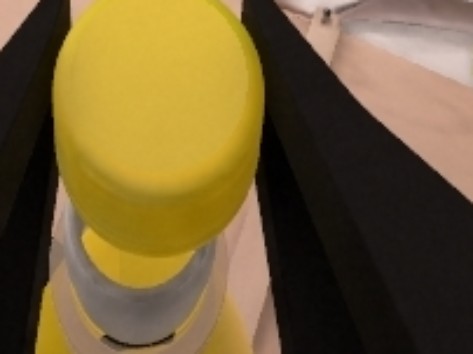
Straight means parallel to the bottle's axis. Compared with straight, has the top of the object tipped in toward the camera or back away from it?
It has tipped 7 degrees in toward the camera.
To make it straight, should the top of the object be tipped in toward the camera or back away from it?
It should be tipped 7 degrees back away from the camera.
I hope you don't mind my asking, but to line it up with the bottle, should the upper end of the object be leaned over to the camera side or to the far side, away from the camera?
Far side
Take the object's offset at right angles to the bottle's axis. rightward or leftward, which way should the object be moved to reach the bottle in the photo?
leftward
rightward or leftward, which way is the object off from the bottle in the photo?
rightward
